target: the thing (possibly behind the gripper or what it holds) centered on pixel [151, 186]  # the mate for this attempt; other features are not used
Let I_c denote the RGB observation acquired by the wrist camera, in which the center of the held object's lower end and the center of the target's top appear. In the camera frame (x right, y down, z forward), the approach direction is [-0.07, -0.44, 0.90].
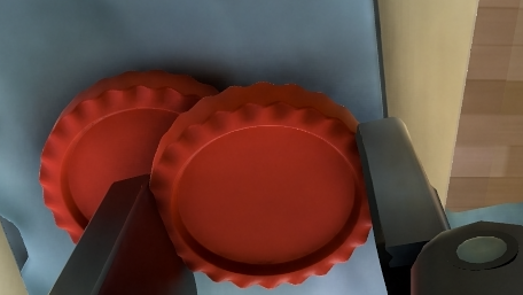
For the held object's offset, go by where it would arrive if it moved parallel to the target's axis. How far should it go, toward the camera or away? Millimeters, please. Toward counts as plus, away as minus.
-5 mm
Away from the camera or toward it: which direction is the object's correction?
Away from the camera.
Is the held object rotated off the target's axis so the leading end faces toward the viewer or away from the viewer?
toward
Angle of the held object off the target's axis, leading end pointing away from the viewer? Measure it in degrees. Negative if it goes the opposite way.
-4
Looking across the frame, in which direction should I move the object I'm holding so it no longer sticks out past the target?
To the left.
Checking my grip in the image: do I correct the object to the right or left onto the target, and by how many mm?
Left, 16 mm
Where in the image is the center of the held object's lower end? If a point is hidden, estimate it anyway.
(265, 177)
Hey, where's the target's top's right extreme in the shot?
(260, 196)
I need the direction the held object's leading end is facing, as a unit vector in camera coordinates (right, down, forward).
[-0.09, -0.50, 0.86]
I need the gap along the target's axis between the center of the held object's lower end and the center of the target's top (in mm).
2
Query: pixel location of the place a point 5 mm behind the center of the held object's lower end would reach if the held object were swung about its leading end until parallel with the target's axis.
(266, 197)
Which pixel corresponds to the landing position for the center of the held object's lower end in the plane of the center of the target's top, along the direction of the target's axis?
(265, 168)
